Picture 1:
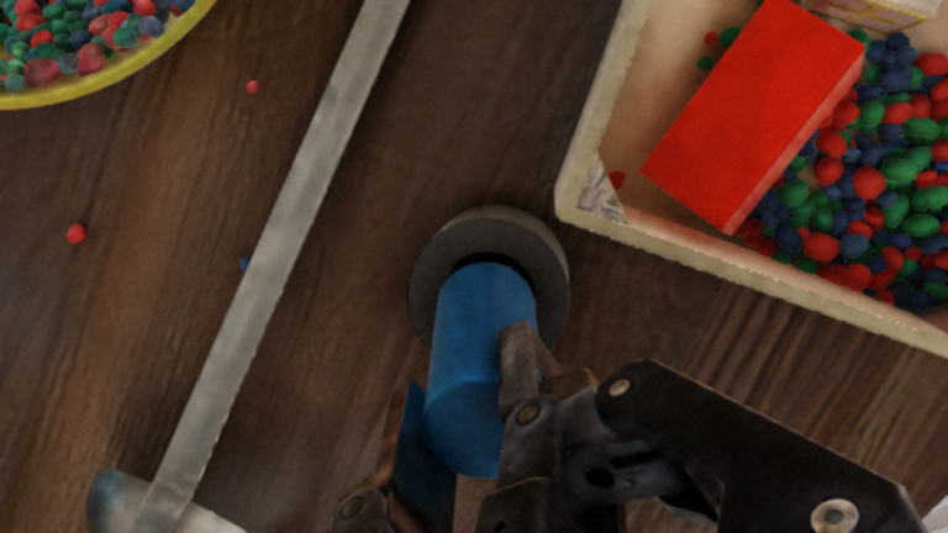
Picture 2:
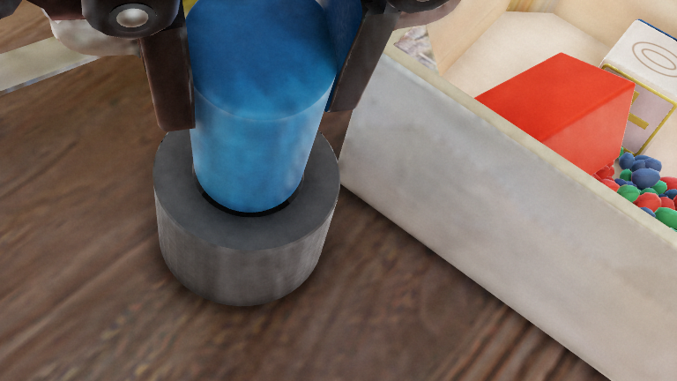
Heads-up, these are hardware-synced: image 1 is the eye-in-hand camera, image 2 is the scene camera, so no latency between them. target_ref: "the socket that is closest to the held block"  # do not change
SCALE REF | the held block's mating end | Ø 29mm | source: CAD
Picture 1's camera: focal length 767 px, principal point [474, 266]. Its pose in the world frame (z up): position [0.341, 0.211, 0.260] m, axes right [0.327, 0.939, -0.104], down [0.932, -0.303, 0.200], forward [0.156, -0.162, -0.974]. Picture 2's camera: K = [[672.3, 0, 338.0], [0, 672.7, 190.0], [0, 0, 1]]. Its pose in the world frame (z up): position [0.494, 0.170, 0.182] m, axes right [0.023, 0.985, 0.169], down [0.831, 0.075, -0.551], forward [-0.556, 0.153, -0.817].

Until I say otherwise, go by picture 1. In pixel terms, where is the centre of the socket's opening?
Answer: [487, 299]

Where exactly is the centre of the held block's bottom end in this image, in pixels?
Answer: [486, 304]

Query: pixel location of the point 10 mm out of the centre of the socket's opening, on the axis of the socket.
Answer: [484, 308]

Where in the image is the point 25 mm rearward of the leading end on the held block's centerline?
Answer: [485, 349]

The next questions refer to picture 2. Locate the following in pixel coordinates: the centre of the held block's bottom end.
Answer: [249, 160]

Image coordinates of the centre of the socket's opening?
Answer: [249, 169]

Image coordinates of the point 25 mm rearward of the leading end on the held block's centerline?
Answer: [253, 122]

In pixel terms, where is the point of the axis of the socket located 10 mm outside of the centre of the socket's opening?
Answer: [251, 147]

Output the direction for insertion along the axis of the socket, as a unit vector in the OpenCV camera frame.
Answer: [-0.17, 0.55, 0.82]

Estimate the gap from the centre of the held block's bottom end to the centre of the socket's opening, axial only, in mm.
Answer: 4.7 mm

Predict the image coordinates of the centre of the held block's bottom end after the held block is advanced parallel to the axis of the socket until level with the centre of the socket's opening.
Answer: [248, 170]

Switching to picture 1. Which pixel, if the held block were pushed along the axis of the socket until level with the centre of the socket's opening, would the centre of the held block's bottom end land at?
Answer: [487, 300]

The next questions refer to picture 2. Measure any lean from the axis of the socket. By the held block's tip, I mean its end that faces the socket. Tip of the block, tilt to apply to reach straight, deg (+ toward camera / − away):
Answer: 16°

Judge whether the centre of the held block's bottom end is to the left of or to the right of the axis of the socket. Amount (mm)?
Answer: Left, 0.1 mm

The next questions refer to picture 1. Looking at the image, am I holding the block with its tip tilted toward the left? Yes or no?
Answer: Yes
